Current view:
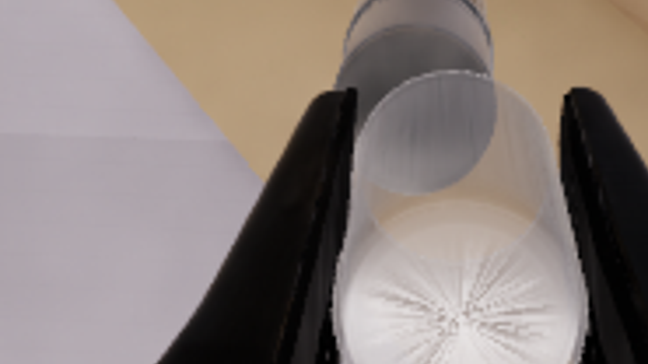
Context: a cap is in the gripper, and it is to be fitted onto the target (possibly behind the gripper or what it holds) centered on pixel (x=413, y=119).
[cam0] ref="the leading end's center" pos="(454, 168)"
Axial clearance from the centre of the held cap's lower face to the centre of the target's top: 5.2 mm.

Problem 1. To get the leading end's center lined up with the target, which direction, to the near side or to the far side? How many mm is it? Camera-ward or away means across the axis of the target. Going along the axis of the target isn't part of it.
3.8 mm to the near side
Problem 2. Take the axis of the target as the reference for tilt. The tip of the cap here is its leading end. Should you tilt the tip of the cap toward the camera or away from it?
away
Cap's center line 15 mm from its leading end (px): (457, 248)
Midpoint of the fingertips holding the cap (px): (455, 134)
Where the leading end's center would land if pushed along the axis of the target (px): (453, 149)
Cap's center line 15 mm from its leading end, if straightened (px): (456, 236)
